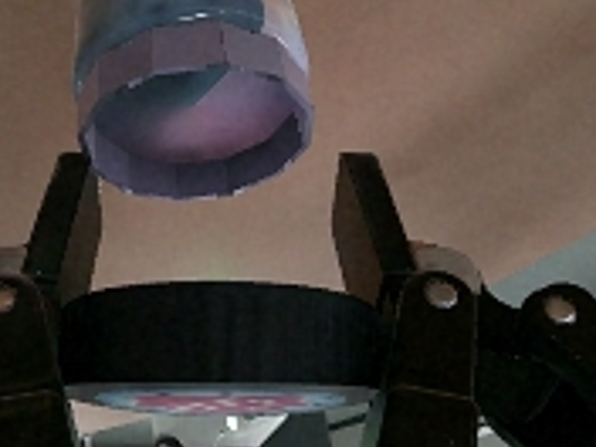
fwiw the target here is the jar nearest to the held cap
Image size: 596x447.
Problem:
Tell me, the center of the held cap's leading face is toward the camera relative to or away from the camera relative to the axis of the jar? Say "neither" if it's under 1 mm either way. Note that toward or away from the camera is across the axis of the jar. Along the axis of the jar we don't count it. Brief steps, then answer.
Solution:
Leading end at [220, 324], jar at [198, 142]
Gap along the axis ≈ 35.4 mm
Pushed straight on, it lands at [199, 150]
Its miss has a component of 7.4 px away from the camera
Scale that way ≈ 2.92 px/mm
Offset = 7.4 / 2.92 = 2.5 mm
Answer: away
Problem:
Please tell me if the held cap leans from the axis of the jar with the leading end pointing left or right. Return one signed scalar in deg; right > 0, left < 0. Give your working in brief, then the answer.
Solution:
Leading end at [220, 324]
10 mm back along its center line: [219, 383]
If it were straight, that would be at [227, 382]
The difference has a component of 8.0 px left
At about 6.32 px/mm, that's 8.0 / 6.32 = 1.3 mm
Its tail end leans asin(1.3 / 10) = 7° that way, so its leading end points right
Answer: 7
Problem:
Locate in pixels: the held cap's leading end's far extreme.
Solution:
[225, 353]
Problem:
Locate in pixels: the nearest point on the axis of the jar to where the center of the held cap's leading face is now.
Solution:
[220, 320]
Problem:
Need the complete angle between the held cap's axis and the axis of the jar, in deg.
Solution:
8 degrees
